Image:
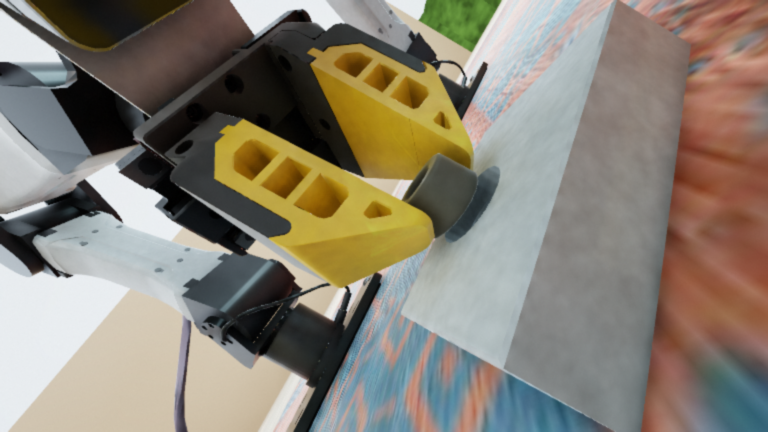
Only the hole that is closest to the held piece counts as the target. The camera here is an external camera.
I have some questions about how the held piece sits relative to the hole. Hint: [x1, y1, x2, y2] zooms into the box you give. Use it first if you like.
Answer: [380, 110, 550, 280]
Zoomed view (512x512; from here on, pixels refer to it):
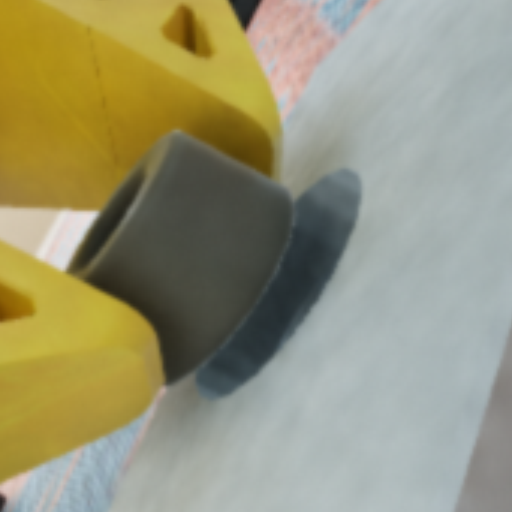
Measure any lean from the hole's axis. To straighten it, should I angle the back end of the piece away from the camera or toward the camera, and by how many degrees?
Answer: Away from the camera, 4 degrees
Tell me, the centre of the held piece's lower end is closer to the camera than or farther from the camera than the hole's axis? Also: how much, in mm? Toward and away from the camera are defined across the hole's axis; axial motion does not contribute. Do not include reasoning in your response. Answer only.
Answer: 5 mm farther
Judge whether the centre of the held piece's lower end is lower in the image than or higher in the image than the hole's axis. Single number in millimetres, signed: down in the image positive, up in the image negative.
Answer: +3
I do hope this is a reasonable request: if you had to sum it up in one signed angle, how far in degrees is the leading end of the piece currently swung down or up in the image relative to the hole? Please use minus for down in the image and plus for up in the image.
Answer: -4°
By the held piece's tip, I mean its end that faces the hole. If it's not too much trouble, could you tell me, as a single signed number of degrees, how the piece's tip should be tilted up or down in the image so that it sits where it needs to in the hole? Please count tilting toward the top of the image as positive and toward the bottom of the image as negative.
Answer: +4°
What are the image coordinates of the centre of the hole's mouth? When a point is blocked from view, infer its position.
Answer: (270, 284)
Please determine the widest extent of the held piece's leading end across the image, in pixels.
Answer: 244
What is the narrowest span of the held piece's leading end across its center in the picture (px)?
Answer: 77
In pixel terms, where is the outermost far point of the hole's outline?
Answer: (239, 270)
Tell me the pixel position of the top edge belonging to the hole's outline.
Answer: (346, 167)
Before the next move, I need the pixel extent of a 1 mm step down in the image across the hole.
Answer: 10.2
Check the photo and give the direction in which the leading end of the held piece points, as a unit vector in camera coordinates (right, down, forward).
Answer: [0.84, 0.53, 0.11]
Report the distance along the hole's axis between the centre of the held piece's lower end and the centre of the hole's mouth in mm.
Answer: 3 mm
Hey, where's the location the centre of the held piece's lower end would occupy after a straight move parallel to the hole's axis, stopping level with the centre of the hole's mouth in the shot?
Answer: (240, 306)
